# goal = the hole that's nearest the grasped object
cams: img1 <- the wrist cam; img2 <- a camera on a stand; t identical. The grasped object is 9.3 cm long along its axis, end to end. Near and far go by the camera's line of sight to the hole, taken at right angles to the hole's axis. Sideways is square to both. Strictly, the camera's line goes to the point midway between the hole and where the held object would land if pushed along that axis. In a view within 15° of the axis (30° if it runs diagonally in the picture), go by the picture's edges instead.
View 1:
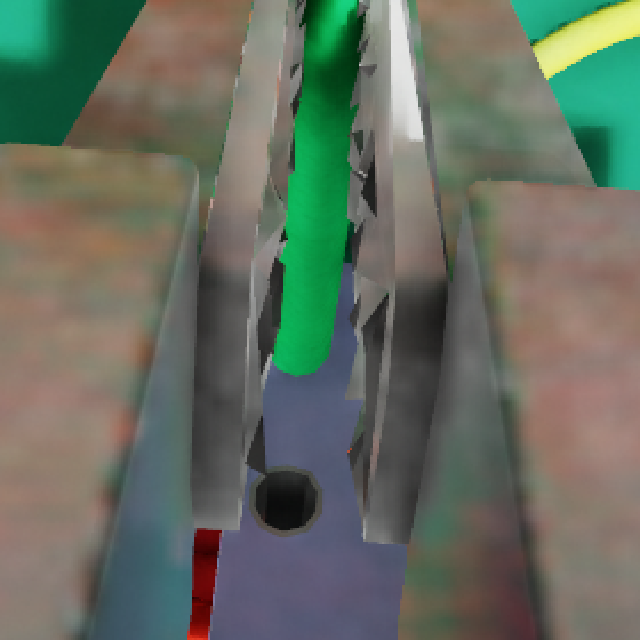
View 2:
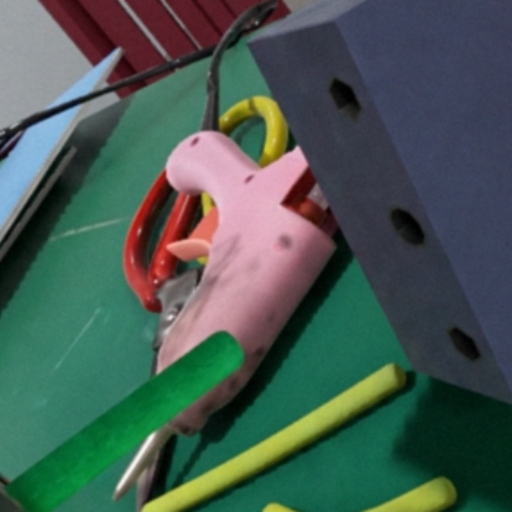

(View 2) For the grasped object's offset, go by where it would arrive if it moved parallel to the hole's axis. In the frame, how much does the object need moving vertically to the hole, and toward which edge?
1.9 mm, toward the bottom edge

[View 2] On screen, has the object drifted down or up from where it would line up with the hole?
Up

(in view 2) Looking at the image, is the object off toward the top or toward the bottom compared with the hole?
It's off toward the top of the image.

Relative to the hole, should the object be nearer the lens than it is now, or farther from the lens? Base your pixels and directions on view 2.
Farther

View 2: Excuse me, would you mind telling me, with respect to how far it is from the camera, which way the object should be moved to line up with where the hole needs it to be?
Farther from the camera
